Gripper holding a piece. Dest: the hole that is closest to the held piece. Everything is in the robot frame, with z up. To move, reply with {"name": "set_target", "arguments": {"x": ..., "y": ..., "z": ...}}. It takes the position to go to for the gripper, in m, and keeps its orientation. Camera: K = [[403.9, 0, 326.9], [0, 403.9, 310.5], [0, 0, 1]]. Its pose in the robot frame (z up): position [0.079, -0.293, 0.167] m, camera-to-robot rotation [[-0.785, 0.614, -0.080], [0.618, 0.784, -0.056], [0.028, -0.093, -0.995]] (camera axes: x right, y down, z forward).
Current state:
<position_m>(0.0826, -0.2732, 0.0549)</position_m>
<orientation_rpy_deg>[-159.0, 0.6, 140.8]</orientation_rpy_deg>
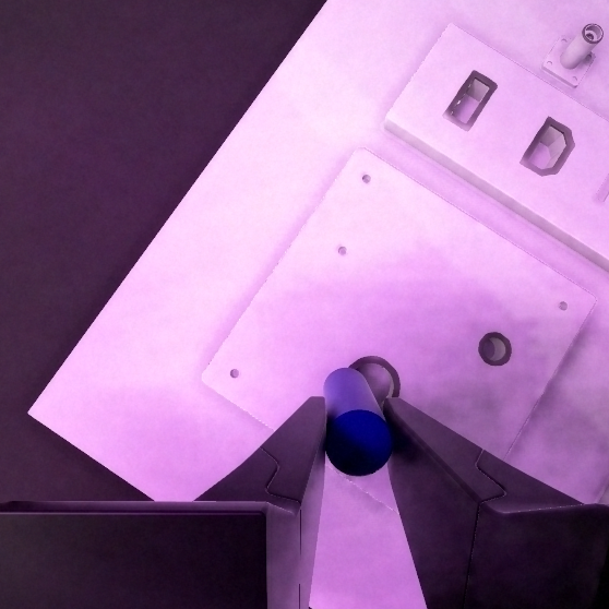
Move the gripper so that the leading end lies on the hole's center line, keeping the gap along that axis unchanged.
{"name": "set_target", "arguments": {"x": 0.0744, "y": -0.2674, "z": 0.0549}}
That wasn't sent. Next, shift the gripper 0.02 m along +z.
{"name": "set_target", "arguments": {"x": 0.0826, "y": -0.2732, "z": 0.0749}}
